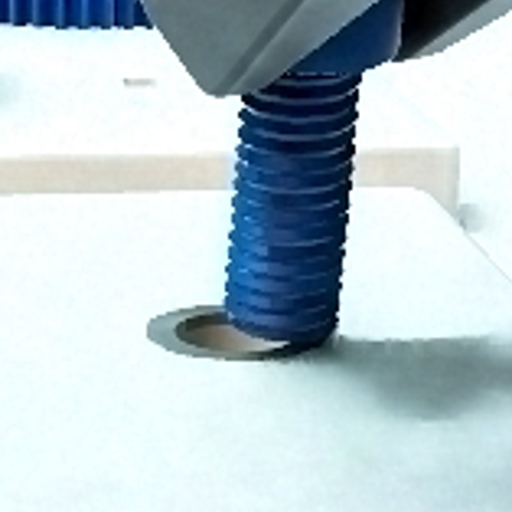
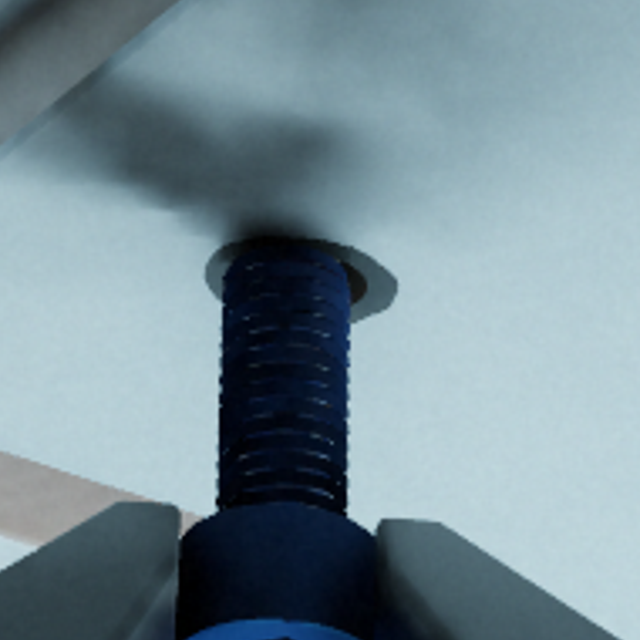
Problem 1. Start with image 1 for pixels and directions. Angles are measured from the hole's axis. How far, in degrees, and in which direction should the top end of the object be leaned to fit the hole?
2° to the left
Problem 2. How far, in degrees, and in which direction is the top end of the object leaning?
2° to the right
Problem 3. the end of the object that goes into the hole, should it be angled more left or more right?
right
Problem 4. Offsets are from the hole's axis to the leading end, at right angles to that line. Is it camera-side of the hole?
Yes.
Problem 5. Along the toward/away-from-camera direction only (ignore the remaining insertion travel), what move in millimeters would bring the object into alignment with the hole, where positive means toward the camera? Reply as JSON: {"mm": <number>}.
{"mm": -2}
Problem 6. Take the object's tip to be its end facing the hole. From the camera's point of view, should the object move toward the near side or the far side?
Toward the far side.
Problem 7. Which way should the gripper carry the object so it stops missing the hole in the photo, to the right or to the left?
It should carry it to the left.
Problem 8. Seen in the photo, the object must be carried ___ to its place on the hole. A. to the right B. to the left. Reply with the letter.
B
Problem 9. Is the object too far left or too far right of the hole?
right
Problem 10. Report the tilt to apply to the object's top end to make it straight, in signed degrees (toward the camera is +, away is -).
-7°
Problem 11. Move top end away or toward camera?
away
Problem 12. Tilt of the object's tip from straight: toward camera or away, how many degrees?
Away, 7°
